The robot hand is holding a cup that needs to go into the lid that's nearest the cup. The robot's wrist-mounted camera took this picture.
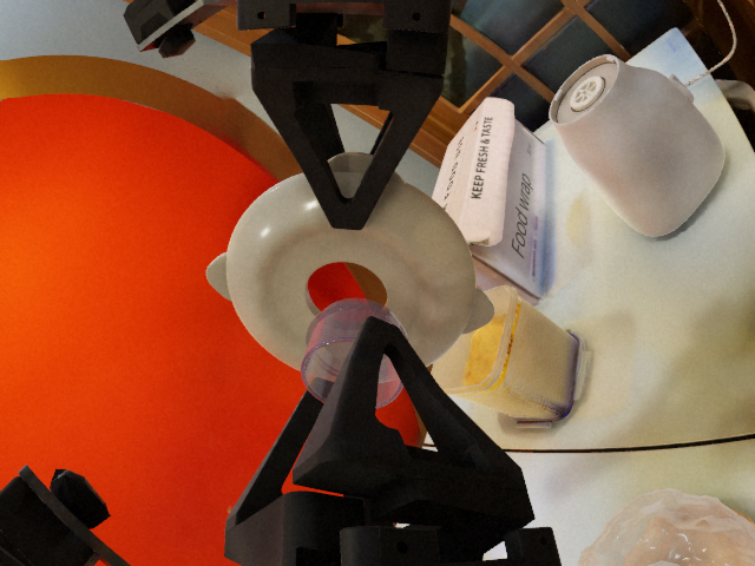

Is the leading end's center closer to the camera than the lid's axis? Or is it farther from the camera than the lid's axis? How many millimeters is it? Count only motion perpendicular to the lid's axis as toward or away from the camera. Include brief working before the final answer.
Leading end at (358, 333), lid at (344, 305)
Gap along the axis ≈ 24.5 mm
Pushed straight in, it lands at (363, 302)
Its miss has a component of 6.5 px closer to the camera
Scale that way ≈ 1.55 px/mm
Offset = 6.5 / 1.55 = 4.2 mm
=> 4.2 mm closer
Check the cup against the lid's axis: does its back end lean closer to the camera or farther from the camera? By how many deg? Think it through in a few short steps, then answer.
If it were straight, the cup would be seen about 41° from end-on
It's seen about 40° from end-on
Its back end leans 41 - 40 = 1° closer to the camera, so its leading end points farther from the camera
=> 1 degree closer
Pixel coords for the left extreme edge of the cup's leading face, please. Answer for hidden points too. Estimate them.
(316, 325)
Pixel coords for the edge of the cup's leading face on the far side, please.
(351, 363)
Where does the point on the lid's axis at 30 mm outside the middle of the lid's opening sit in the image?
(334, 343)
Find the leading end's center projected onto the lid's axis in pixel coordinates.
(336, 335)
